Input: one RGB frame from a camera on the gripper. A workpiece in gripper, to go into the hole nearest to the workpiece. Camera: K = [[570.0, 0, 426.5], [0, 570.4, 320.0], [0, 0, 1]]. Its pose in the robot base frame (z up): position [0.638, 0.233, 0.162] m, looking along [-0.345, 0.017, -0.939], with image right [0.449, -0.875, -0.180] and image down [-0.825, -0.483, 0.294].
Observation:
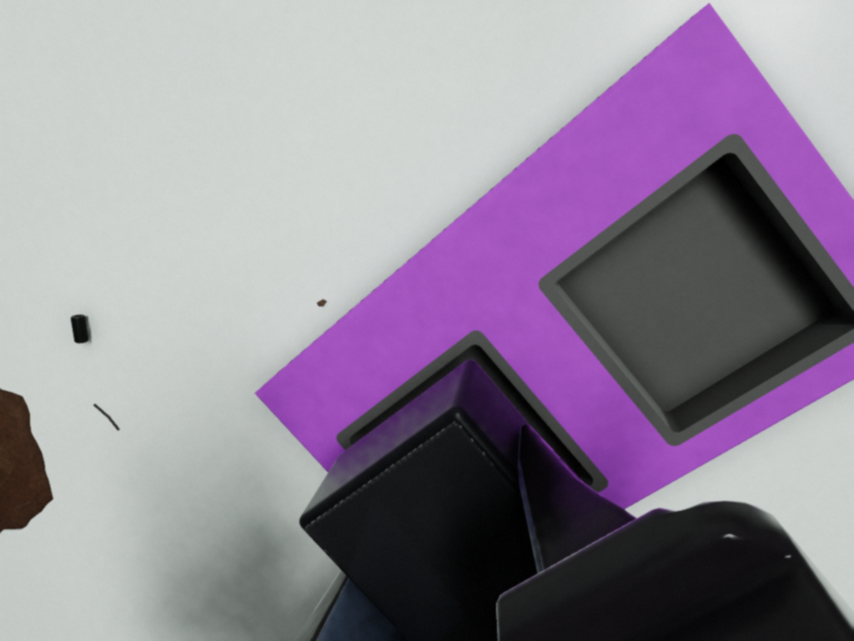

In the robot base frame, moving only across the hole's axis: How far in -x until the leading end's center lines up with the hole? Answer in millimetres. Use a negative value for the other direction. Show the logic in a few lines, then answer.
Move right ≈ 0.2 mm, along [0.30, -0.95, 0.00]
Move away from the camera ≈ 3.5 mm, along [-0.95, -0.30, 0.00]
x: 0.2 × 0.3 + 3.5 × -0.95 = -3.3 mm
Answer: 3.3
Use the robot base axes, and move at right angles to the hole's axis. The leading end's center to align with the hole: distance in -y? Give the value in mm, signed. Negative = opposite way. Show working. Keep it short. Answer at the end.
Move right ≈ 0.2 mm, along [0.30, -0.95, 0.00]
Move away from the camera ≈ 3.5 mm, along [-0.95, -0.30, 0.00]
y: 0.2 × -0.95 + 3.5 × -0.3 = -1.2 mm
Answer: 1.2
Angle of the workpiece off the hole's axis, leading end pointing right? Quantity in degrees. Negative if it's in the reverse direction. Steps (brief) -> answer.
Leading end at (462, 477)
30 mm back along its center line: (446, 554)
If it were straight, that would be at (445, 555)
The difference has a component of 0.8 px right
At about 4.73 px/mm, that's 0.8 / 4.73 = 0.2 mm
Its back end leans asin(0.2 / 30) = 0° that way
Answer: 0
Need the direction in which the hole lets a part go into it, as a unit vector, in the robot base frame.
[0.00, 0.00, -1.00]
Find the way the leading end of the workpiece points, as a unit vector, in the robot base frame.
[-0.01, 0.00, -1.00]
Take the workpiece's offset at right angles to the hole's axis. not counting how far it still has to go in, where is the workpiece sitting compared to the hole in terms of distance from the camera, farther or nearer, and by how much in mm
nearer, 3.5 mm
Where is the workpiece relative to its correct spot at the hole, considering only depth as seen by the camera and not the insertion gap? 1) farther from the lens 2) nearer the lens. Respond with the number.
2
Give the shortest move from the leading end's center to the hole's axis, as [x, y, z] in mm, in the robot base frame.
[-3.3, -1.3, 0.0]
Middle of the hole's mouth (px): (467, 460)
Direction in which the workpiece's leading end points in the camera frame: [0.17, -0.29, 0.94]
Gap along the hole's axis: 14.4 mm
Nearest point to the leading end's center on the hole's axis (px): (461, 488)
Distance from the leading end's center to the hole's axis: 3.5 mm
